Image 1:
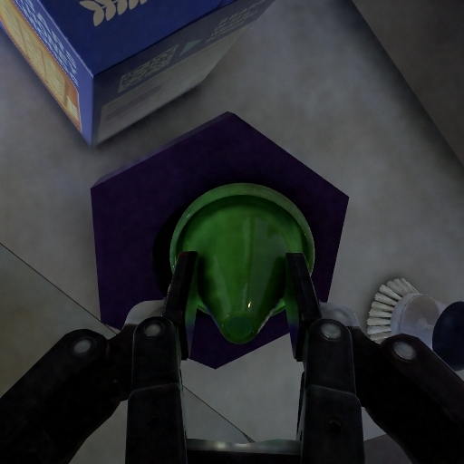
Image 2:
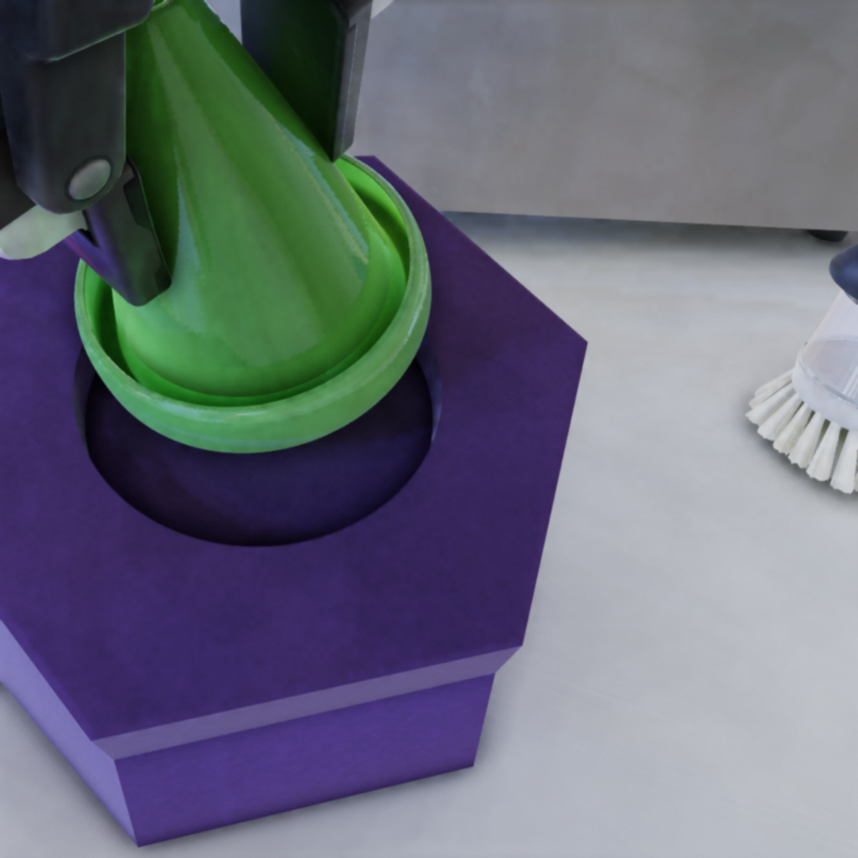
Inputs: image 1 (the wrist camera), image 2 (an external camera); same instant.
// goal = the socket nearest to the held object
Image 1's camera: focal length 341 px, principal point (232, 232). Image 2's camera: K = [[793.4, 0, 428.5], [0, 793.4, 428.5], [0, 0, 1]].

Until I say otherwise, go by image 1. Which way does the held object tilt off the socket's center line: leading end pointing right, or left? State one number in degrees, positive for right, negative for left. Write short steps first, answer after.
Leading end at (242, 251)
50 mm back along its center line: (241, 300)
If it were straight, that would be at (266, 309)
The difference has a component of 21.1 px left
At about 2.72 px/mm, that's 21.1 / 2.72 = 7.8 mm
Its rear end leans asin(7.8 / 50) = 9° that way, so its leading end points right
Answer: 9

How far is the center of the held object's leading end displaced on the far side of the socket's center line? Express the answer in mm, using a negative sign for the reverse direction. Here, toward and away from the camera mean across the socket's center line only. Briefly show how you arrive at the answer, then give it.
Image 1: leading end at (242, 251), socket at (223, 261)
Image 2: leading end at (263, 301), socket at (265, 377)
Let g be the gap along the axis, d the offset away from image 1's camera, and s the offset to the right in image 1
s ≈ 10.9 mm
In image 1 it looks -1.9 mm out along the axis: 0.47 g + 0.88 d - 0.06 s = -1.9
In image 2 it looks 15.8 mm out along the axis: 0.55 g - 0.42 d + 0.72 s = 15.8
Solving: g = 9.5 mm, d = -6.5 mm
Answer: -6.5

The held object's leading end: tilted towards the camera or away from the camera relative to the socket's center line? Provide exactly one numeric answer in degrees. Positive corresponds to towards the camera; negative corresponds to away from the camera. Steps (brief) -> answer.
If it were straight, the held object would be seen about 28° from end-on
It's seen about 21° from end-on
Its rear end leans 28 - 21 = 7° towards the camera, so its leading end points away from the camera
Answer: -7

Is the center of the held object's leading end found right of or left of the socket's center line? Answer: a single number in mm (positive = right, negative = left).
10.9
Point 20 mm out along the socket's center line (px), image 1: (228, 279)
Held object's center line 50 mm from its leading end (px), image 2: (193, 111)
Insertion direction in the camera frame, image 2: [-0.16, 0.50, 0.85]
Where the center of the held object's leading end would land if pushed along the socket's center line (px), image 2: (264, 328)
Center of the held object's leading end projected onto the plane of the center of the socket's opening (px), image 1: (238, 244)

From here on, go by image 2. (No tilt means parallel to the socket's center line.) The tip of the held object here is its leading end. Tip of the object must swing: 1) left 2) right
1

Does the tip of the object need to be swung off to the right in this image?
No.
